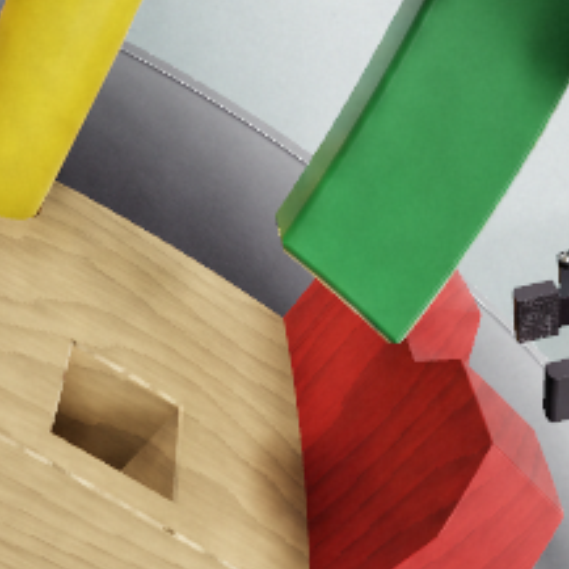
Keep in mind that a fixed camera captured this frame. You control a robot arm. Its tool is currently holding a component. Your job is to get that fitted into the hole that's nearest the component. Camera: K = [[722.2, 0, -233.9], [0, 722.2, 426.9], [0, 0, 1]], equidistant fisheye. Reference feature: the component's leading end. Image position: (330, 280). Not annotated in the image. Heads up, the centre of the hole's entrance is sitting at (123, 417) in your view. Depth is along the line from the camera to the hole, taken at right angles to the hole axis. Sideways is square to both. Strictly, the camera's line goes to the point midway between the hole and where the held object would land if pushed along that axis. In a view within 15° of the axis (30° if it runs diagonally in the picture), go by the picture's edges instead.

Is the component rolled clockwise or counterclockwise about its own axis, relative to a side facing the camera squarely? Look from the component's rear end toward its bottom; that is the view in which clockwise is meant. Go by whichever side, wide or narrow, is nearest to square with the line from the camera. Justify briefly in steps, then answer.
Across its bottom, its midline runs from (272, 232) to (384, 328)
Square to the camera, that would run from (273, 230) to (385, 332)
So it's rolled about 13° counterclockwise
Answer: Counterclockwise
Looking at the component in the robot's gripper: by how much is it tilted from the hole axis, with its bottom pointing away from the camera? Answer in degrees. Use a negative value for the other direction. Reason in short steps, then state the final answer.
If it were straight, the component would be seen about 73° from end-on
It's seen about 84° from end-on
Its rear end leans 84 - 73 = 11° away from the camera, so its bottom points toward the camera
Answer: -11
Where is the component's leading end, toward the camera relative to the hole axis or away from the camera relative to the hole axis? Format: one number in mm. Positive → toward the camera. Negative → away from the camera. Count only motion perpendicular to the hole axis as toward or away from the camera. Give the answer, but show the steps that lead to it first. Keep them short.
Bottom at (330, 280), hole at (123, 417)
Gap along the axis ≈ 25.2 mm
Pushed straight in, it lands at (193, 436)
Its miss has a component of 36.0 px away from the camera
Scale that way ≈ 4.97 px/mm
Offset = 36.0 / 4.97 = 7.2 mm
Answer: -7.2
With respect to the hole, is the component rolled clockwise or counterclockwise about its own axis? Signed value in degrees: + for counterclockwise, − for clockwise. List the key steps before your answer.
Across its bottom, its midline runs from (272, 232) to (384, 328)
Matched to the hole, that would run from (275, 236) to (380, 322)
So it's rolled about 13° clockwise
Answer: -13
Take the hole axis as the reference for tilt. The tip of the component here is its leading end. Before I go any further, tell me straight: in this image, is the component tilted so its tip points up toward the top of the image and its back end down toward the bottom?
No
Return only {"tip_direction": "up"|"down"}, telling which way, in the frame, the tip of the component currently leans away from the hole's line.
{"tip_direction": "down"}
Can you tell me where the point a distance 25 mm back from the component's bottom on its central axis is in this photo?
(463, 73)
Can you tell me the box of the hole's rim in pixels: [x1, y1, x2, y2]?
[51, 342, 181, 501]
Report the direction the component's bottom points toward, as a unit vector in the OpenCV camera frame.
[-0.31, 0.69, 0.66]
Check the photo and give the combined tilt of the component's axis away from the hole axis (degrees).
11°
